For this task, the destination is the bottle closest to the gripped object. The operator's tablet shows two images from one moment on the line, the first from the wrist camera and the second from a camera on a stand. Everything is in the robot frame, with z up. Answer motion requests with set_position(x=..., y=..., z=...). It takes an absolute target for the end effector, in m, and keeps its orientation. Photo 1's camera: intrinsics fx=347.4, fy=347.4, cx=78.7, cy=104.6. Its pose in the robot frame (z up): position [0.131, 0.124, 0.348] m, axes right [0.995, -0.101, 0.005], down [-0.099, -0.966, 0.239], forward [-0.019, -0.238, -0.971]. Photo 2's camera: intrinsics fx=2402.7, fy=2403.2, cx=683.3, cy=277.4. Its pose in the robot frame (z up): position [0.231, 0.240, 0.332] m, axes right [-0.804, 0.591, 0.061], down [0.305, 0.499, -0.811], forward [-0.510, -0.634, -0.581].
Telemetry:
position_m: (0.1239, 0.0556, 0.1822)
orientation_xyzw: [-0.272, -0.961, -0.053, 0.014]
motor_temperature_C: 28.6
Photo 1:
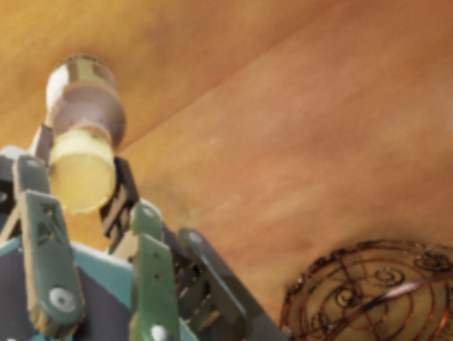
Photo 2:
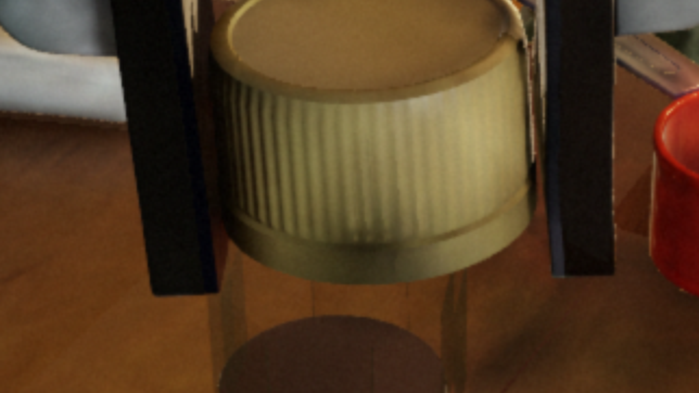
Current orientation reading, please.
[-0.272, -0.961, -0.053, 0.014]

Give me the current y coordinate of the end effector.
0.0556

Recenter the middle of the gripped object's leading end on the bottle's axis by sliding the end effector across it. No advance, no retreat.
set_position(x=0.1288, y=0.0549, z=0.1822)

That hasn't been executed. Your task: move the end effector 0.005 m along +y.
set_position(x=0.1239, y=0.0606, z=0.1822)
